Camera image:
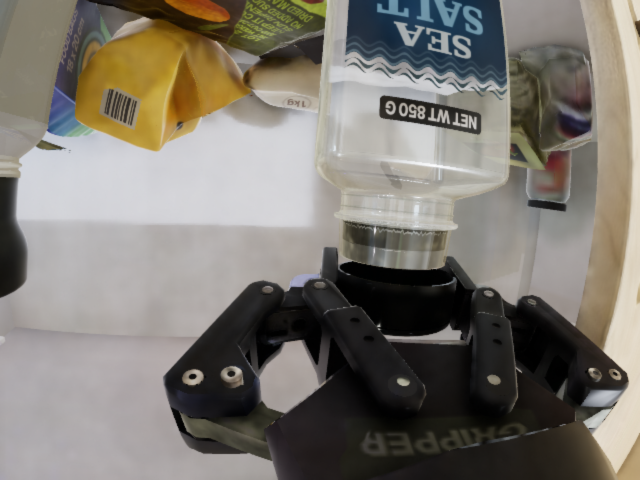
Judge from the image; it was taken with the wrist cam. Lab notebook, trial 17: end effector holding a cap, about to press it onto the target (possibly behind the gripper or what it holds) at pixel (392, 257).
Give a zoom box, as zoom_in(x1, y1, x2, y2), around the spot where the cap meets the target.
zoom_in(320, 170, 530, 380)
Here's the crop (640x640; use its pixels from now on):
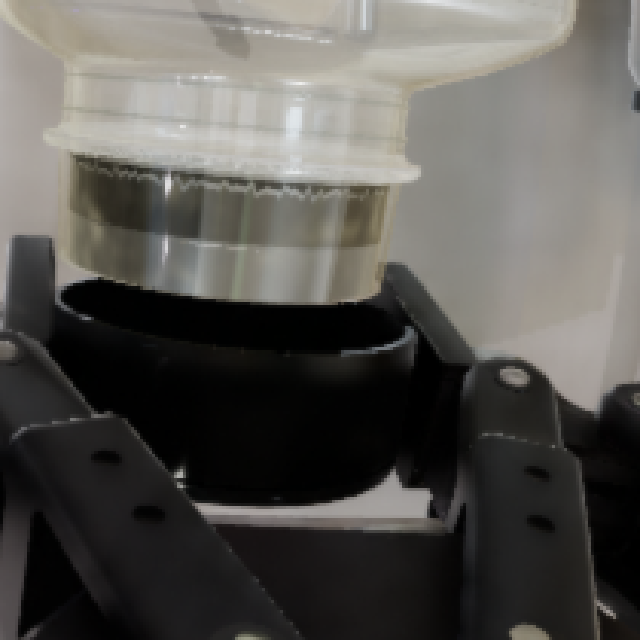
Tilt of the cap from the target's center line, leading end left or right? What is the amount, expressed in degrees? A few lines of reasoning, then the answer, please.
Leading end at (233, 308)
20 mm back along its center line: (217, 437)
If it were straight, that would be at (217, 436)
The difference has a component of 0.8 px right
At about 6.57 px/mm, that's 0.8 / 6.57 = 0.1 mm
Its tail end leans asin(0.1 / 20) = 0° that way
Answer: 0°
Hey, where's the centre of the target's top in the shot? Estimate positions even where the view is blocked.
(219, 267)
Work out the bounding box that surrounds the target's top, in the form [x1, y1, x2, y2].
[57, 239, 379, 305]
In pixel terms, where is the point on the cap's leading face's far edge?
(235, 278)
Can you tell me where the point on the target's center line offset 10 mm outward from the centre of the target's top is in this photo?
(212, 332)
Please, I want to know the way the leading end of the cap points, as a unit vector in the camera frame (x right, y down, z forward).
[0.07, -0.99, -0.12]
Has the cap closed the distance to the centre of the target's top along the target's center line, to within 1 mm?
no
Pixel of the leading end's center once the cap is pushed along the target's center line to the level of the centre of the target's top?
(237, 273)
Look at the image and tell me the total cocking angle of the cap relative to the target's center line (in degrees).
1°
